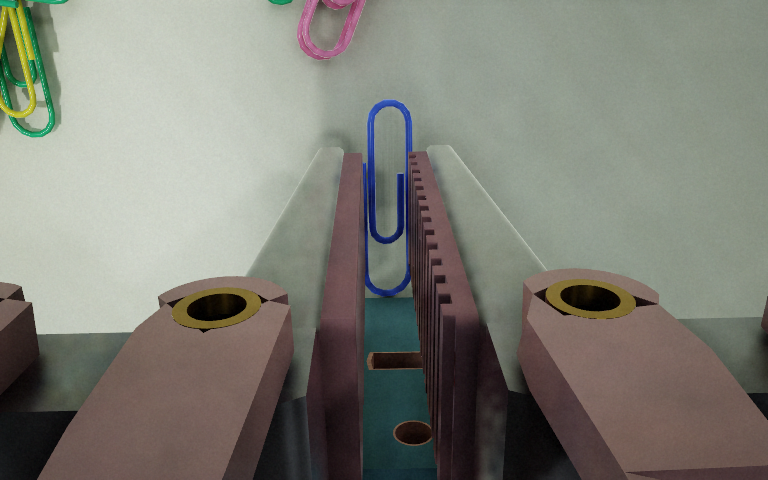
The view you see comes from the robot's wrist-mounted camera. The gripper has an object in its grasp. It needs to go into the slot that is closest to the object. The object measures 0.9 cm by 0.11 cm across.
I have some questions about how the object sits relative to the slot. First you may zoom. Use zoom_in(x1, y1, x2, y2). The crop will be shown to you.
zoom_in(150, 30, 530, 410)
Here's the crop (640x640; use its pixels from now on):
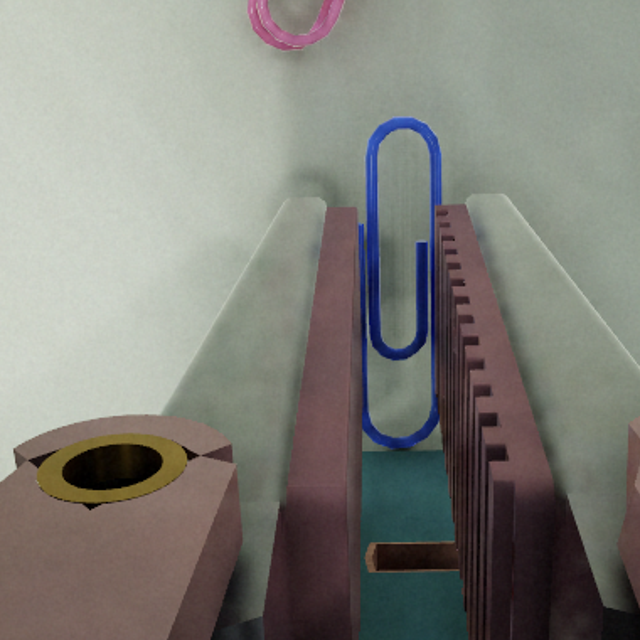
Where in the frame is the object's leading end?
(401, 448)
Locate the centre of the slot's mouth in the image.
(435, 556)
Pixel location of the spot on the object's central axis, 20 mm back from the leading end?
(397, 257)
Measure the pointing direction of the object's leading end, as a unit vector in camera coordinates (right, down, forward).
[0.02, 0.96, 0.28]
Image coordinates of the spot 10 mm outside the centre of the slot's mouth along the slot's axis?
(435, 469)
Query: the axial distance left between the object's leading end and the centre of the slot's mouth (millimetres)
11.3
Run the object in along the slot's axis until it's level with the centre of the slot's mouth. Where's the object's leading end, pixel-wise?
(402, 544)
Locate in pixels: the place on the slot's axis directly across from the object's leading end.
(434, 458)
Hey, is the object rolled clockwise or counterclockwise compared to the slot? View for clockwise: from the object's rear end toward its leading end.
Counterclockwise
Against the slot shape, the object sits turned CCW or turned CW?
CCW
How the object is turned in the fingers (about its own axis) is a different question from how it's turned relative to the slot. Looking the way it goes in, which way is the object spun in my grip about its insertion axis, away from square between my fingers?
Counterclockwise
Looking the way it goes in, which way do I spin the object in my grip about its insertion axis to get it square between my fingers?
Clockwise
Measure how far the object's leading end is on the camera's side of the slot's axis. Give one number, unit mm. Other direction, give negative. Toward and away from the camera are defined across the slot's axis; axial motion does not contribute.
-2.5
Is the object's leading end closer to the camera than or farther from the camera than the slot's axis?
Farther
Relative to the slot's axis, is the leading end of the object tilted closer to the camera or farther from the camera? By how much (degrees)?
3.5° closer
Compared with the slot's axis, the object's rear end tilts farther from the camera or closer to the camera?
Farther
